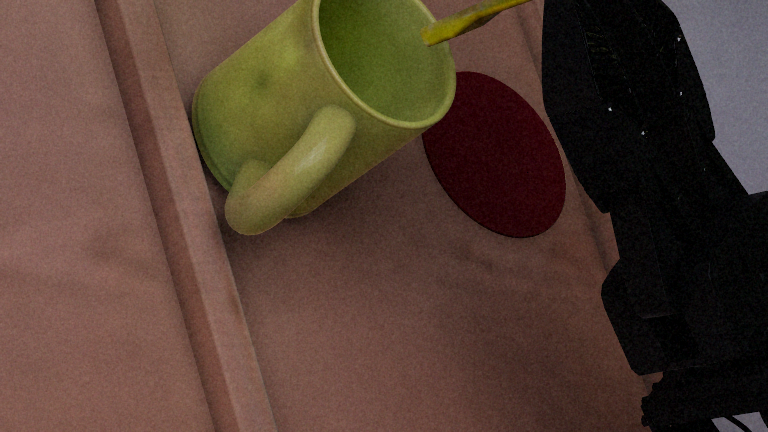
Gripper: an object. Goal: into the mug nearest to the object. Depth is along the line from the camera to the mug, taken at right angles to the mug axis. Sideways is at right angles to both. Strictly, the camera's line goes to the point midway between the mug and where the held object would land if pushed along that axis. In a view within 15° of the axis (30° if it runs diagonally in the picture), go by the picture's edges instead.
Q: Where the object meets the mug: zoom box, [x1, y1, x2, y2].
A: [270, 0, 570, 300]
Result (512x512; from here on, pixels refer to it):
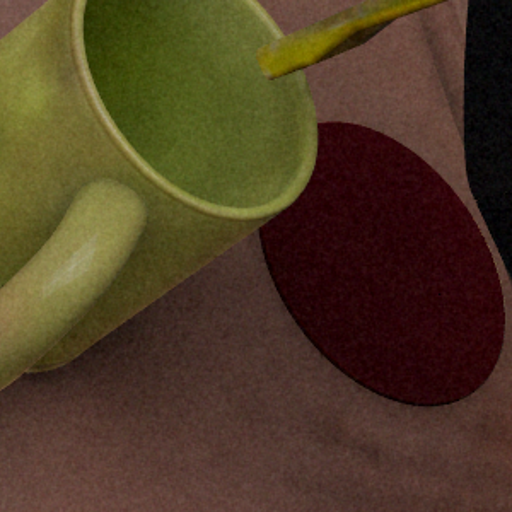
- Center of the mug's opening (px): [199, 78]
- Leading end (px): [281, 57]
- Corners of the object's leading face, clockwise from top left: [250, 51], [298, 31], [311, 63], [263, 83]
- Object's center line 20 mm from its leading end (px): [340, 33]
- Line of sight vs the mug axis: 50.6°
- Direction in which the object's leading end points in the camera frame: [-0.74, 0.25, 0.63]
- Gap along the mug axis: 13.7 mm
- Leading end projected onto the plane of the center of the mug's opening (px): [247, 82]
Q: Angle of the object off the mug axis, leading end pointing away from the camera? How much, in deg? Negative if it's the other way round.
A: -0.8
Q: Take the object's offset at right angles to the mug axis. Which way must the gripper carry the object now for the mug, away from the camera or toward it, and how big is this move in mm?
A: Toward the camera, 14.2 mm.
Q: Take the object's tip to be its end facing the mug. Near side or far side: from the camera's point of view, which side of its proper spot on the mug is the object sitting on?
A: Far side
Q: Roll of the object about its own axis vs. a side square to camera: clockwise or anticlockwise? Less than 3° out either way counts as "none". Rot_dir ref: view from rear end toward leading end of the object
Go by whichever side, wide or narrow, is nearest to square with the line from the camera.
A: none
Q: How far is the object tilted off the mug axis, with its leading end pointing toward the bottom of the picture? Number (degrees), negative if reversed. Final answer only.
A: -12.3
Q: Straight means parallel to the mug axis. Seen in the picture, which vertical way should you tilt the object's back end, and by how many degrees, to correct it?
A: Up, 12.3°
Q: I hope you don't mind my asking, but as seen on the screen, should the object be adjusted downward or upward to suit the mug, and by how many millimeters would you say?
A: Upward, 8.2 mm
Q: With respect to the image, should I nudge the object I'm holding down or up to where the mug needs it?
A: up
